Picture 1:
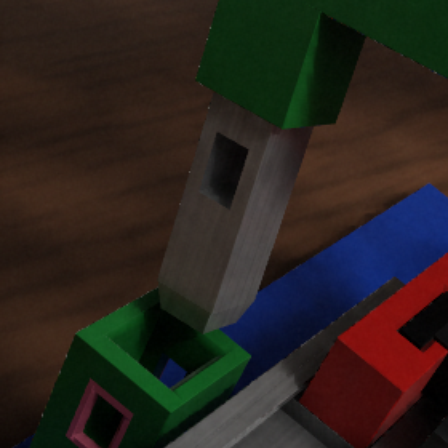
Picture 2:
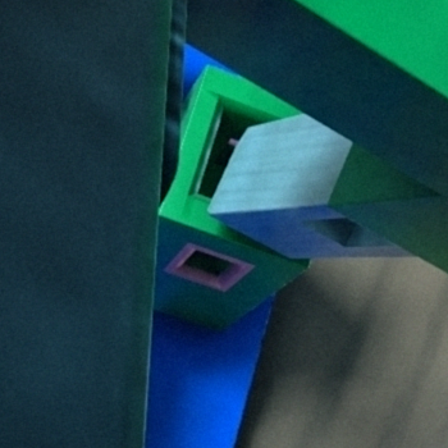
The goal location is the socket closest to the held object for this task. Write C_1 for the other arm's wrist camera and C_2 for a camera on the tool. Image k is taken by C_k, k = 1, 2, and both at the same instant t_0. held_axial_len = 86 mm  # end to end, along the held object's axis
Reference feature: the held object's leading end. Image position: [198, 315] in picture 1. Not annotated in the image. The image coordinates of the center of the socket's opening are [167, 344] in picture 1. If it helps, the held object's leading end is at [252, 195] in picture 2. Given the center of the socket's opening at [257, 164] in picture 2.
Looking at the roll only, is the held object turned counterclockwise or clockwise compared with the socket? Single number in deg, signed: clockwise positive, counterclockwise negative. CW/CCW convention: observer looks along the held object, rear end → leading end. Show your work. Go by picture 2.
Across its leading end, its midline runs from [236, 231] to [267, 159]
Matched to the socket, that would run from [239, 232] to [265, 158]
So it's rolled about 5° clockwise
Answer: +5
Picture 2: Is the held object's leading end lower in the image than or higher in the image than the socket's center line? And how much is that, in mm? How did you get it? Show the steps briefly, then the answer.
Leading end at [252, 195], socket at [257, 164]
Gap along the axis ≈ 4.7 mm
Pushed straight in, it lands at [243, 204]
Its miss has a component of 41.7 px down in the image
Scale that way ≈ 6.29 px/mm
Offset = 41.7 / 6.29 = 6.6 mm
Answer: 6.6 mm lower
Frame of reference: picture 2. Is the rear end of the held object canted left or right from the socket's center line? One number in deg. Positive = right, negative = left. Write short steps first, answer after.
Leading end at [252, 195]
30 mm back along its center line: [355, 182]
If it were straight, that would be at [322, 122]
The difference has a component of 37.0 px right
At about 7.7 px/mm, that's 37.0 / 7.7 = 4.8 mm
Its rear end leans asin(4.8 / 30) = 9° that way, so its leading end points left
Answer: +9
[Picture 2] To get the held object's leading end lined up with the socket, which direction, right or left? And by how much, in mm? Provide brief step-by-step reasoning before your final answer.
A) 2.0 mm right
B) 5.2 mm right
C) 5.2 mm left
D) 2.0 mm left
Leading end at [252, 195], socket at [257, 164]
Gap along the axis ≈ 4.7 mm
Pushed straight in, it lands at [243, 204]
Its miss has a component of 12.7 px left
Scale that way ≈ 6.45 px/mm
Offset = 12.7 / 6.45 = 2.0 mm
Answer: A
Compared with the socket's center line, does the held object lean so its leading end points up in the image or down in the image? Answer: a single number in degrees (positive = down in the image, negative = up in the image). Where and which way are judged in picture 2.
-13
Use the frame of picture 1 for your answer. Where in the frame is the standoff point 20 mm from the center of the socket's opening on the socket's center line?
[201, 273]
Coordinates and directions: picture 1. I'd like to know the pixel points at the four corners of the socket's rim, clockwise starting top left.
[107, 334], [163, 302], [224, 353], [172, 388]
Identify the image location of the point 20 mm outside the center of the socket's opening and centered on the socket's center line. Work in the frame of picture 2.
[299, 117]
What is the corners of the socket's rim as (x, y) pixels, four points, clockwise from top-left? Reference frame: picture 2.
[221, 98], [319, 135], [293, 230], [191, 194]
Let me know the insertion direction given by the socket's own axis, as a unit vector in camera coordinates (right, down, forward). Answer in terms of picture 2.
[-0.36, 0.34, 0.87]
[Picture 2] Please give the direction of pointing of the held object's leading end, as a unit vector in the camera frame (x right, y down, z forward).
[-0.49, 0.10, 0.86]
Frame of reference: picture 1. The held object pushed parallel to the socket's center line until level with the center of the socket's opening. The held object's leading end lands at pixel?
[190, 331]
